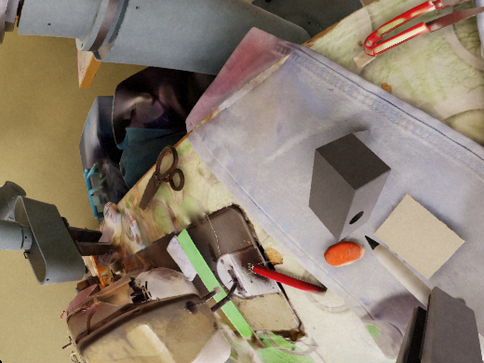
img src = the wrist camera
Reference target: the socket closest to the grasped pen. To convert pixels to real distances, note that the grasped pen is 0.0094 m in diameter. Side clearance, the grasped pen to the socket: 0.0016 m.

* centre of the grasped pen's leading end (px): (364, 235)
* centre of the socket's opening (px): (356, 217)
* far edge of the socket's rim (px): (358, 219)
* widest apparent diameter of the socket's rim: 19 px
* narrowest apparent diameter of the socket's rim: 5 px
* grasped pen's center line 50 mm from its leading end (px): (419, 289)
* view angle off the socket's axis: 74°
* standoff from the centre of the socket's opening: 1.3 cm
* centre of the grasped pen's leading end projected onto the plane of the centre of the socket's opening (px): (352, 221)
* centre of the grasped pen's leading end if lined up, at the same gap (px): (369, 231)
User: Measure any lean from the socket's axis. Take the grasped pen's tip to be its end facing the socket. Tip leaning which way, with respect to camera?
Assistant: Away from the camera.
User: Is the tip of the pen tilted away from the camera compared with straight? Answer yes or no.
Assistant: yes
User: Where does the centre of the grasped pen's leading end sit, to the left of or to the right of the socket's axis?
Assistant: left
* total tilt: 9°
